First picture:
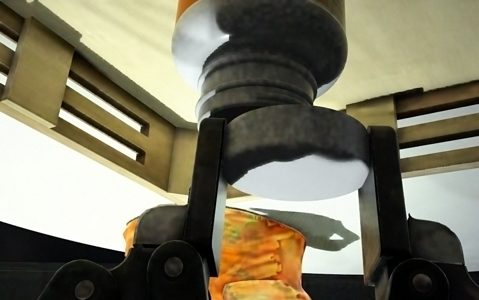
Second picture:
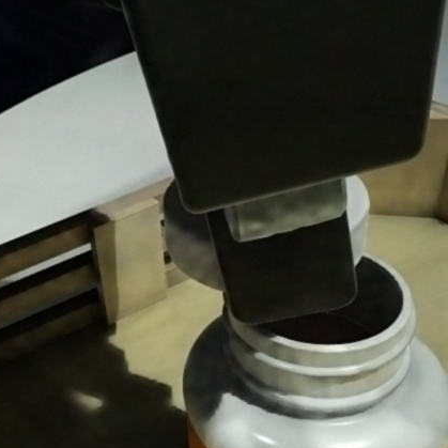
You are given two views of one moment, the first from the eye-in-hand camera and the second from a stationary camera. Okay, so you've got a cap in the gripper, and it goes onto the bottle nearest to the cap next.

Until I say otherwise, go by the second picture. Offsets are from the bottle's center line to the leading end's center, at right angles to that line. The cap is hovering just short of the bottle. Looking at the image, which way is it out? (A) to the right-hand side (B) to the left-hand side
B
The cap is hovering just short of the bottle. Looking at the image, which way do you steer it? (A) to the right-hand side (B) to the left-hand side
A
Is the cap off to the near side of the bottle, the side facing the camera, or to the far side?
far
